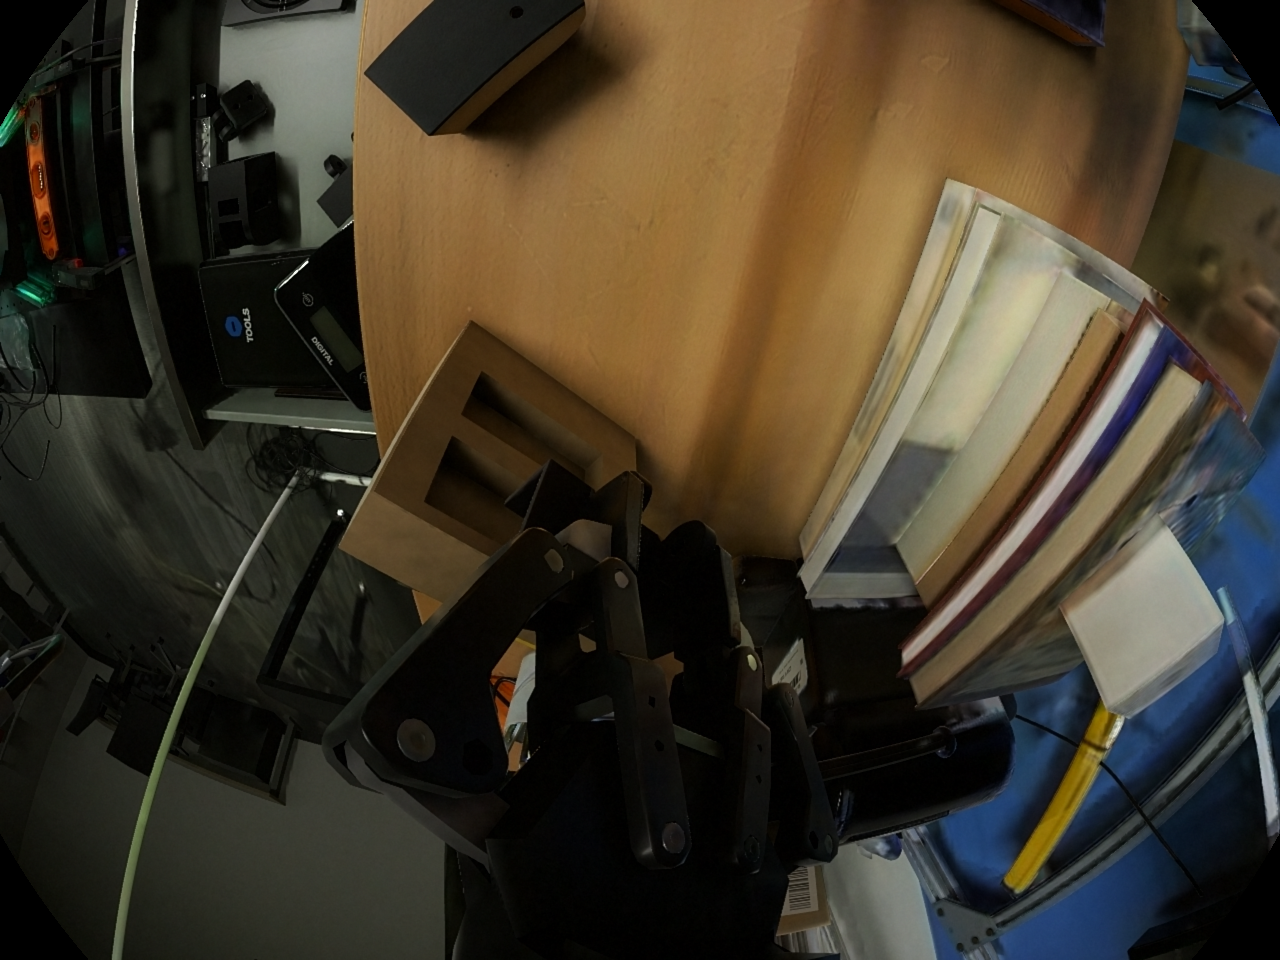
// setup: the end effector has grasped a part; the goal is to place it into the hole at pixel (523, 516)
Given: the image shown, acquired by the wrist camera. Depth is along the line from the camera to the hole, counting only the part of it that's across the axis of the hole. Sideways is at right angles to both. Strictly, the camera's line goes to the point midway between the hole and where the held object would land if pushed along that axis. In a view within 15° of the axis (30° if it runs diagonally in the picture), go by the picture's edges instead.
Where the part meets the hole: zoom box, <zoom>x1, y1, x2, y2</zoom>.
<zoom>340, 310, 860, 830</zoom>
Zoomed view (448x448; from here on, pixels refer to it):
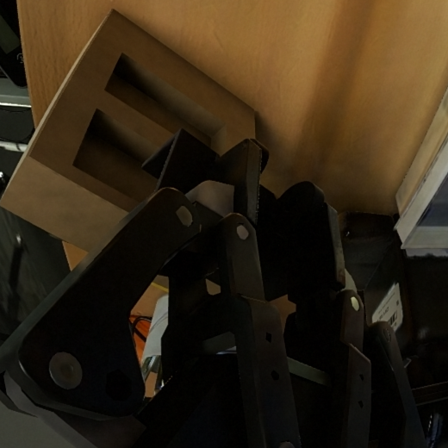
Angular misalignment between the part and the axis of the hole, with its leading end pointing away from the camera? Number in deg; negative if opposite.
7
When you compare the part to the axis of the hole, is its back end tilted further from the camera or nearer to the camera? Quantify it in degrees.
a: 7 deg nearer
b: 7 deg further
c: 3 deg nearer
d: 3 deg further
a
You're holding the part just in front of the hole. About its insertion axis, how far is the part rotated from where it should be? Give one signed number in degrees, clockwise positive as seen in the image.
+5°
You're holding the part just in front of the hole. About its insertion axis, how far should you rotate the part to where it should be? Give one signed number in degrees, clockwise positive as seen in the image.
-5°
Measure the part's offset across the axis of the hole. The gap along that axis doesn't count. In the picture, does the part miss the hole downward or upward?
It misses downward in the picture.
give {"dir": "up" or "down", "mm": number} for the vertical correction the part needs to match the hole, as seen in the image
{"dir": "up", "mm": 34}
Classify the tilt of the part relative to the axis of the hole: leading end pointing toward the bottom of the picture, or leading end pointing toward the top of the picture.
up
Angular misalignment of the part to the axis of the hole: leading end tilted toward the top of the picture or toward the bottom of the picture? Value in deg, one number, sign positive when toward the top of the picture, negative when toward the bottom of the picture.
3
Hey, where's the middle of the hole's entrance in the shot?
[157, 177]
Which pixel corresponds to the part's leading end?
[201, 238]
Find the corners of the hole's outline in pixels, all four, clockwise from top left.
[96, 107], [224, 186], [222, 246], [72, 165]
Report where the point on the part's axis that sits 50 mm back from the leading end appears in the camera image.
[280, 190]
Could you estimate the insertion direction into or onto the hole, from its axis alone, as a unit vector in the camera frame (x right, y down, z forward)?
[-0.68, 0.57, 0.46]
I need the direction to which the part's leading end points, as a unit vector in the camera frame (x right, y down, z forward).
[-0.67, 0.49, 0.56]
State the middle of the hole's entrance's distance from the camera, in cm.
20.4 cm
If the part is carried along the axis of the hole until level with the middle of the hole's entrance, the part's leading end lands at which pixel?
[195, 242]
